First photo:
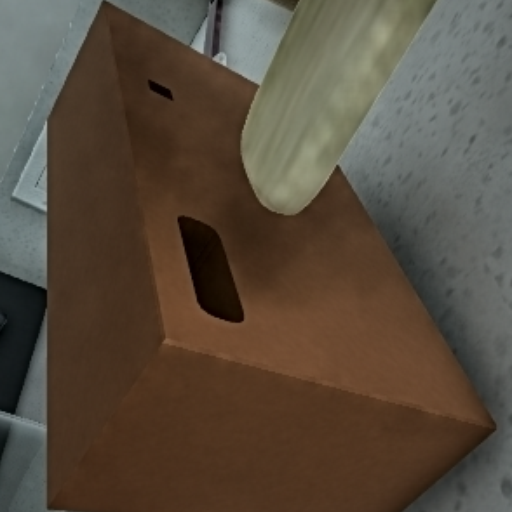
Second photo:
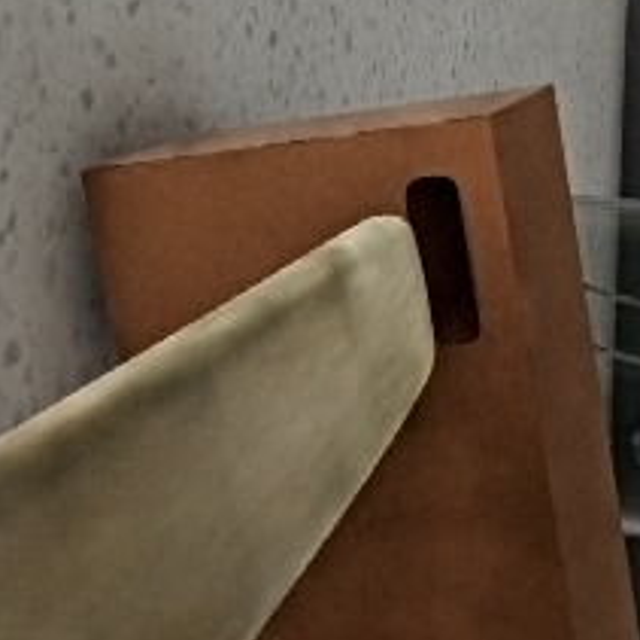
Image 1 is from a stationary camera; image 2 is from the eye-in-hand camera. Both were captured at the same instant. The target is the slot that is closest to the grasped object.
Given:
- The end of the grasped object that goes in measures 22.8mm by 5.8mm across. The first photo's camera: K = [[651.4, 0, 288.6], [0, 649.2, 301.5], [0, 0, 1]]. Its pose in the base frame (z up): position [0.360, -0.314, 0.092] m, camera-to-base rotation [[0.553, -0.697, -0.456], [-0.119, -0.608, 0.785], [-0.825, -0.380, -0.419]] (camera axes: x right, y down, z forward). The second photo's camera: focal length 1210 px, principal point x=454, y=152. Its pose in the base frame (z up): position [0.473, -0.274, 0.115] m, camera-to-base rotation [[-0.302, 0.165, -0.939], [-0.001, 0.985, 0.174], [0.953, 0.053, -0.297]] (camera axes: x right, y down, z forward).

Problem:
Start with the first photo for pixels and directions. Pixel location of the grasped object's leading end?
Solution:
x=260, y=188
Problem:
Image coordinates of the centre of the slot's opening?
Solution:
x=209, y=265
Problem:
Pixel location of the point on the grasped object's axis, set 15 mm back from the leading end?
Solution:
x=309, y=99
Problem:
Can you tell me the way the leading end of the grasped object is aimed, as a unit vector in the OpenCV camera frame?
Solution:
[-0.46, 0.70, 0.55]
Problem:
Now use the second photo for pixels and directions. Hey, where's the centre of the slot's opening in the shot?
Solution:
x=442, y=261
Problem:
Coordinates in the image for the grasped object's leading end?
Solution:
x=409, y=287
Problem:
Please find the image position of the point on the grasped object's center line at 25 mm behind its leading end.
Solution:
x=359, y=335
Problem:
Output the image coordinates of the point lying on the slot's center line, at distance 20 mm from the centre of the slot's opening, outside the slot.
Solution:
x=394, y=299
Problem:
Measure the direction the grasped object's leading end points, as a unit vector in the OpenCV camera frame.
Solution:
[0.19, -0.11, 0.98]
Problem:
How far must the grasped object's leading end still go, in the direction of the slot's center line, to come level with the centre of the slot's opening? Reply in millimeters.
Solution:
16.0 mm
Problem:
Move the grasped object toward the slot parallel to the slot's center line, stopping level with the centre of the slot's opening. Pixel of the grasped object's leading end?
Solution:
x=446, y=257
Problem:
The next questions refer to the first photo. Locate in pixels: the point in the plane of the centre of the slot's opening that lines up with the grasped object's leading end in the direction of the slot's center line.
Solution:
x=206, y=266
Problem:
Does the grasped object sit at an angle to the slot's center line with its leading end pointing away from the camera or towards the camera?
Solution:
away
